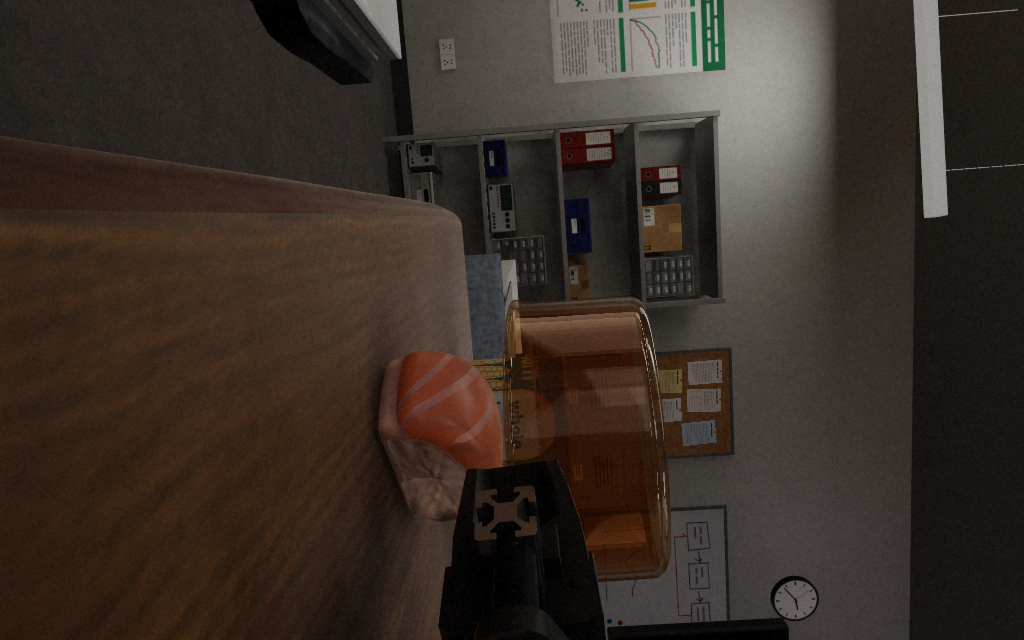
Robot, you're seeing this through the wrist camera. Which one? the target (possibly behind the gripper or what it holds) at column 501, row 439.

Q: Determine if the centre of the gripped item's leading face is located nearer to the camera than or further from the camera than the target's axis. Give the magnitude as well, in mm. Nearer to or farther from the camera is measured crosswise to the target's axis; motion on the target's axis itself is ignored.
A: Unclear from this view: probably between 1 mm nearer and 18 mm further. A closer look or another angle would help.
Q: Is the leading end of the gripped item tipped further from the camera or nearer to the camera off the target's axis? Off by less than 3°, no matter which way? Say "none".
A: Further
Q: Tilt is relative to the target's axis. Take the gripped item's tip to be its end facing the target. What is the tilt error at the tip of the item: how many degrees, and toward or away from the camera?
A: 5° away from the camera
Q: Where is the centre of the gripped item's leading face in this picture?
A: (524, 439)
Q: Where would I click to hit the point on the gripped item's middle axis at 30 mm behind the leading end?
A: (624, 433)
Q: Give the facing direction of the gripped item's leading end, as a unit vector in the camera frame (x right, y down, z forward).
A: [-0.99, 0.08, 0.12]
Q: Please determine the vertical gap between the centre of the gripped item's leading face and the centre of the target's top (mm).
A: 7 mm
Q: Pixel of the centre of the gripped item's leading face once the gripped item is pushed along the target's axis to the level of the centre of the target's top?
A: (502, 440)
